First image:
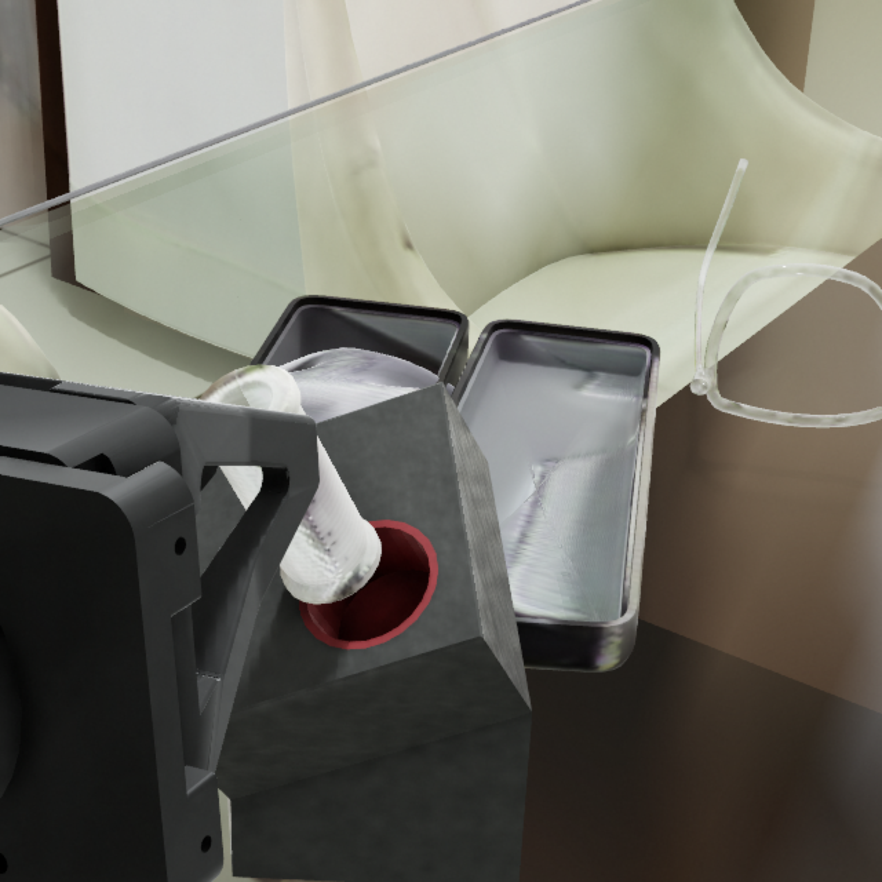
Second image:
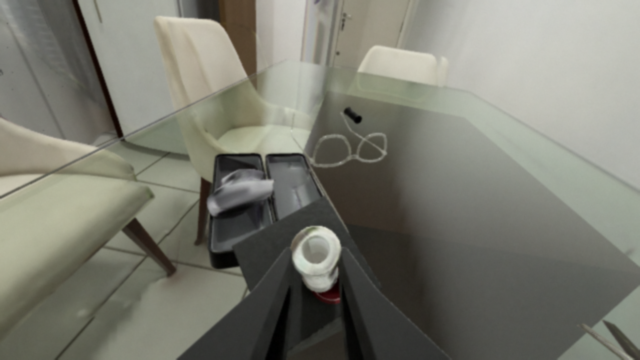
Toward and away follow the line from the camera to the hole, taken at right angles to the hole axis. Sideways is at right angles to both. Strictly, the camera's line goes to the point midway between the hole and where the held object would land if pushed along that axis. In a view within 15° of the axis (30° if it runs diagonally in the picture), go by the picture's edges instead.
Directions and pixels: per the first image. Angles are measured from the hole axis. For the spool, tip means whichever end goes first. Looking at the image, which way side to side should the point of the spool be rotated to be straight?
Right

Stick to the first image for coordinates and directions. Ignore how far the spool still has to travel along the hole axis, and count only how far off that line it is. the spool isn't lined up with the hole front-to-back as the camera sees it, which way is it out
back, away from the camera

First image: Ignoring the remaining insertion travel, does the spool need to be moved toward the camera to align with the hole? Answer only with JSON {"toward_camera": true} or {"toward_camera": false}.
{"toward_camera": true}

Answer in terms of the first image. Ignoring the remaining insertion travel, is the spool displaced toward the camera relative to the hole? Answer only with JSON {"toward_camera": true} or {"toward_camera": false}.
{"toward_camera": false}

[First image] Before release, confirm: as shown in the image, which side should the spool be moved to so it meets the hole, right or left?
Right

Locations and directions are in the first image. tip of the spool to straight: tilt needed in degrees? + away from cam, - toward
+5°
